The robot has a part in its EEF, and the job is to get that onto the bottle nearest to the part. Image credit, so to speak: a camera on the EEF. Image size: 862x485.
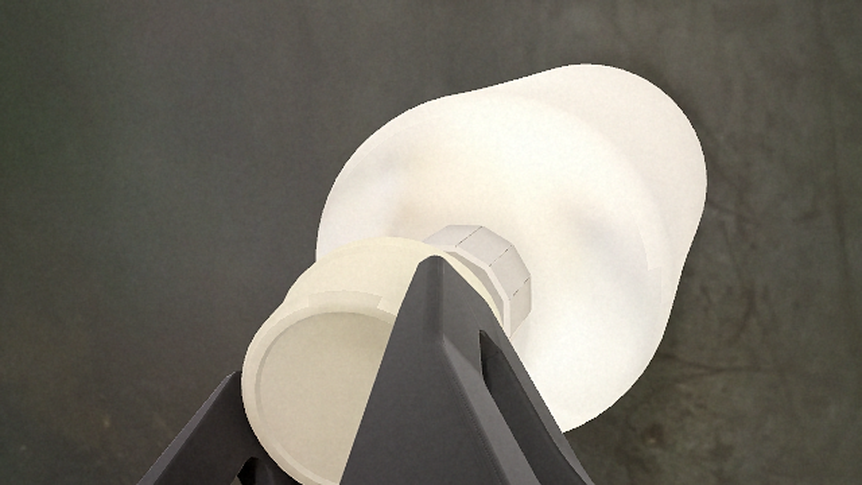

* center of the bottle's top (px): (440,314)
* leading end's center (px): (393,341)
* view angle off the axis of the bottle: 25 deg
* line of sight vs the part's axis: 27 deg
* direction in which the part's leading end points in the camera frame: [0.21, -0.29, 0.93]
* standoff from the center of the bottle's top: 38.6 mm
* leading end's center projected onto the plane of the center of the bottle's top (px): (457,284)
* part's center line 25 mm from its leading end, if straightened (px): (335,393)

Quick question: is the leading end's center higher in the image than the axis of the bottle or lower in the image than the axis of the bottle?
higher

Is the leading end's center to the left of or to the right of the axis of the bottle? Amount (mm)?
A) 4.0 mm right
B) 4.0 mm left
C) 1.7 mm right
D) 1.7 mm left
A

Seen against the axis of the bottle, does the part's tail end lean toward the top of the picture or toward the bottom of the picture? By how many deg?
down, 4 deg

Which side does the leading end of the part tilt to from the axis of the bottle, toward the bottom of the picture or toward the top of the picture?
up

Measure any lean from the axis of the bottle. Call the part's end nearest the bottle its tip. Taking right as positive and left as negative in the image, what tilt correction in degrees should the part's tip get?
6°

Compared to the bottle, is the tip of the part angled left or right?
Left.
